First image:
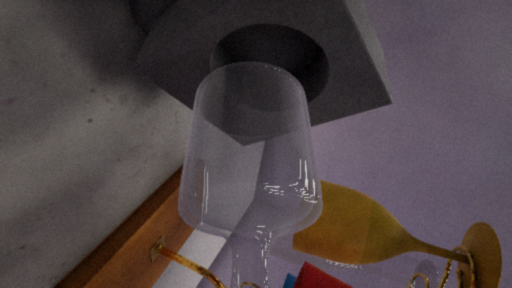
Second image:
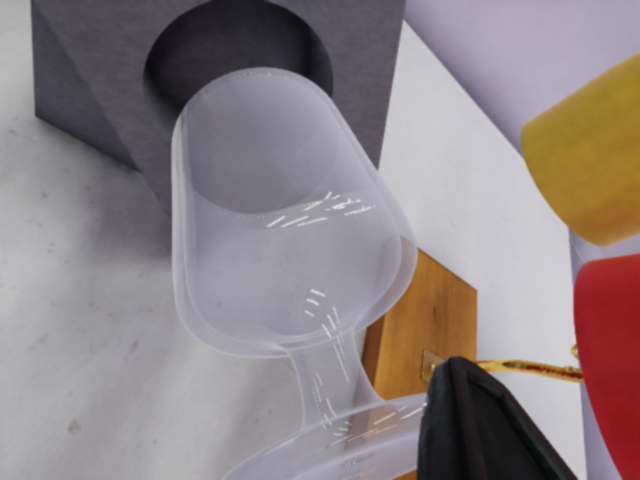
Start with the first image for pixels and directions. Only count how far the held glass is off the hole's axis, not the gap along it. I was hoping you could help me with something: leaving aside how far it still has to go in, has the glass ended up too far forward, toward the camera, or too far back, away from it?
back
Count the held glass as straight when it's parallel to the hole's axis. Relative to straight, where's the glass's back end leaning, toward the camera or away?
It's leaning toward the camera.
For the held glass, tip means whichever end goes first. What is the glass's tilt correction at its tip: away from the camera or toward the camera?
The tip needs 6° toward the camera.
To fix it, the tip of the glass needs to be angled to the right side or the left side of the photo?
It needs to be angled to the right side.
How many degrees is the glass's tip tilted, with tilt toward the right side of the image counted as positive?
-6°
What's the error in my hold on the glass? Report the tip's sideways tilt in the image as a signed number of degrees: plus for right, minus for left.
-6°
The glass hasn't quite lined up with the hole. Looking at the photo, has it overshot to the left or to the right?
It has overshot to the left.
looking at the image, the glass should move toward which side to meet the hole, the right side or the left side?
the right side
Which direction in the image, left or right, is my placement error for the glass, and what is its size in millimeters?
Left, 8.6 mm
